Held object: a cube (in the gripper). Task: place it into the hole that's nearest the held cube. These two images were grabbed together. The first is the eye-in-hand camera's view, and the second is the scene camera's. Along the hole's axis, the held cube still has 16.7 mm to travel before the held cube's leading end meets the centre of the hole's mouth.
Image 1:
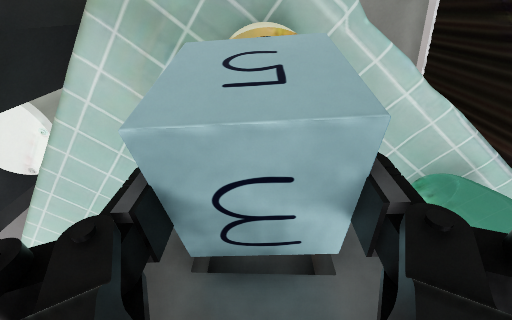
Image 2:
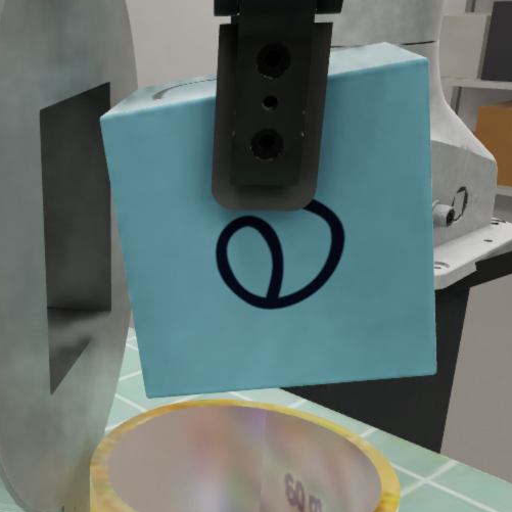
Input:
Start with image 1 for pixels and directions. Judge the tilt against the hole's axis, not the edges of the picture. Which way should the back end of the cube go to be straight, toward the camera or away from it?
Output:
Away from the camera, by 10°.
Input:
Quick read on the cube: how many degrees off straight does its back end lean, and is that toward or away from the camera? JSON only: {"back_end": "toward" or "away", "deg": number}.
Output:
{"back_end": "toward", "deg": 10}
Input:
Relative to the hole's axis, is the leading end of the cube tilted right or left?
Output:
right
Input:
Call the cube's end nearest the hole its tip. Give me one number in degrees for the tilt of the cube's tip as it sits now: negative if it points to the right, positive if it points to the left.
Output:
-4°
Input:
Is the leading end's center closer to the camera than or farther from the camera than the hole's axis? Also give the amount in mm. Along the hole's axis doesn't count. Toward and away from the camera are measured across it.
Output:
0 mm
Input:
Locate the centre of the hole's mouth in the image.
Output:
[262, 214]
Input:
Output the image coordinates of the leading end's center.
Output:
[262, 192]
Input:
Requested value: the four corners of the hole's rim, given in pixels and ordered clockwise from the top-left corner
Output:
[215, 176], [308, 178], [336, 275], [190, 272]
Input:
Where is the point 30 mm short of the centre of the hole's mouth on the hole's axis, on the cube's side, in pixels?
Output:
[264, 173]
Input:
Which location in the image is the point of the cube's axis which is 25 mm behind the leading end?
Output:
[259, 159]
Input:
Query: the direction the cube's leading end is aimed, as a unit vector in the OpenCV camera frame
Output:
[0.07, 0.73, 0.68]
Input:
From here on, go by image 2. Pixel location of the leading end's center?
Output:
[141, 233]
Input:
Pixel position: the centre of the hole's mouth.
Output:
[82, 229]
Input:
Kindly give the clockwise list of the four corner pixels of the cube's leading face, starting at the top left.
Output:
[98, 116], [137, 88], [171, 314], [146, 400]
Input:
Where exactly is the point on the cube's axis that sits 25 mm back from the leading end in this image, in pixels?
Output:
[234, 220]
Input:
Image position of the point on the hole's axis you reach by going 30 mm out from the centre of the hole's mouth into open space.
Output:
[189, 234]
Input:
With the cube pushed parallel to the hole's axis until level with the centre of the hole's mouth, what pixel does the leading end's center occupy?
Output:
[82, 230]
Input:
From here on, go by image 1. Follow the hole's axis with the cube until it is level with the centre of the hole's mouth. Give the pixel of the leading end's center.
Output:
[261, 214]
